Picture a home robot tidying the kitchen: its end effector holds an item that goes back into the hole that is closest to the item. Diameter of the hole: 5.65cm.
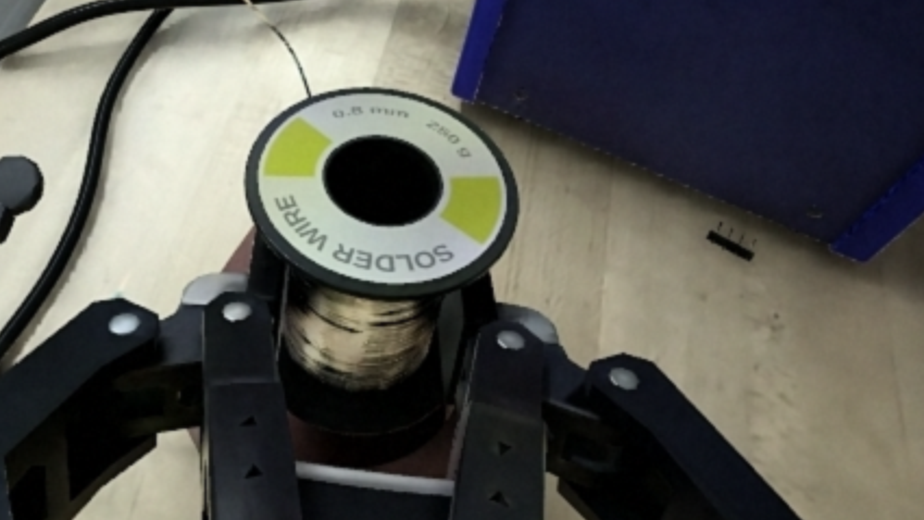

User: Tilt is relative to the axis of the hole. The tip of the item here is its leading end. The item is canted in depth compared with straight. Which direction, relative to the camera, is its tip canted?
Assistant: Toward the camera

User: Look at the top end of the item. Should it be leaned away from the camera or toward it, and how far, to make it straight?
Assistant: Toward the camera, 7.7 degrees

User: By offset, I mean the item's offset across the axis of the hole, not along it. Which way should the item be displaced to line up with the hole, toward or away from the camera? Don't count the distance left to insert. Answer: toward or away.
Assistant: toward

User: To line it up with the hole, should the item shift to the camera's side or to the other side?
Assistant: the camera's side
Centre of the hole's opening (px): [351, 349]
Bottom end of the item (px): [355, 328]
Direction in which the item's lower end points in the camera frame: [-0.09, 0.69, 0.72]
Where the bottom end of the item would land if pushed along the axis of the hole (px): [353, 336]
